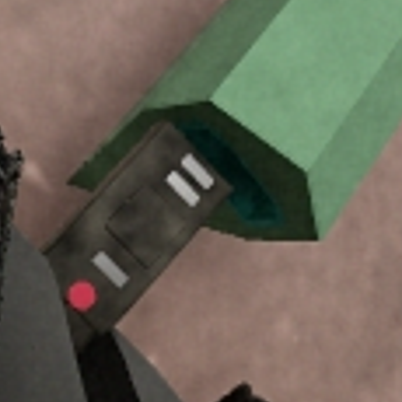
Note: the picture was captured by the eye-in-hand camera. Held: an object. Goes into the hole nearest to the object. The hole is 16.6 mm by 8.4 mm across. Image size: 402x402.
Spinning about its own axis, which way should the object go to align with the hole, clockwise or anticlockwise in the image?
It should go clockwise.
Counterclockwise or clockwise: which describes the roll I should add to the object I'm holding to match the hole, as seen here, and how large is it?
Clockwise, 9°.
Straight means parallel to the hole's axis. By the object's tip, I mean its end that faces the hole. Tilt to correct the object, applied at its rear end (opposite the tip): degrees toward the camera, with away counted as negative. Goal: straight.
7°
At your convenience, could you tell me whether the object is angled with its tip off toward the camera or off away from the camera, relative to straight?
Toward
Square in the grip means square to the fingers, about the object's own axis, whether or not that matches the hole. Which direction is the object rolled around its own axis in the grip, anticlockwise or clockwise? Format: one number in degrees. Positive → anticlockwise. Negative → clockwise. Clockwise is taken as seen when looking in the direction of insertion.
+2
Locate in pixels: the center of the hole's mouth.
(230, 175)
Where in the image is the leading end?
(196, 155)
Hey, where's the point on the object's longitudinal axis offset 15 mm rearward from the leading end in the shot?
(121, 239)
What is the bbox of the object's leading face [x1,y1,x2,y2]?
[158, 118, 234, 190]
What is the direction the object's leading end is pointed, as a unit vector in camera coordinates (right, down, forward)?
[0.64, -0.65, 0.41]
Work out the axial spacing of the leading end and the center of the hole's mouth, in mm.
2 mm
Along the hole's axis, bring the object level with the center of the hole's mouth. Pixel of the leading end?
(203, 146)
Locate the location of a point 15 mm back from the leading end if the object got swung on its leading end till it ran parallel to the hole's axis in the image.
(128, 238)
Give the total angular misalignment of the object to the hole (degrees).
8°
